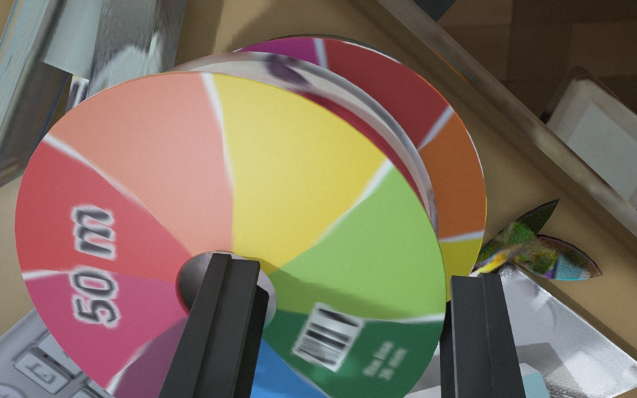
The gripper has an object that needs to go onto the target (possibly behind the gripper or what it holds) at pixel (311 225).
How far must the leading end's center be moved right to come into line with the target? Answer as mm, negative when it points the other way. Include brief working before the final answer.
Leading end at (265, 231), target at (311, 225)
Gap along the axis ≈ 9.7 mm
Pushed straight on, it lands at (269, 220)
Its miss has a component of 42.5 px left
Scale that way ≈ 2.73 px/mm
Offset = 42.5 / 2.73 = 15.6 mm
Answer: 15.6
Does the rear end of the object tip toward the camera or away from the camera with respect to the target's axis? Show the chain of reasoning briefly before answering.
Leading end at (265, 231)
10 mm back along its center line: (257, 245)
If it were straight, that would be at (260, 243)
The difference has a component of 2.1 px away from the camera
At about 2.71 px/mm, that's 2.1 / 2.71 = 0.8 mm
Its rear end leans asin(0.8 / 10) = 5° that way, so its leading end points toward the camera
Answer: away
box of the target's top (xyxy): [131, 38, 487, 365]
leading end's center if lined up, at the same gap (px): (310, 236)
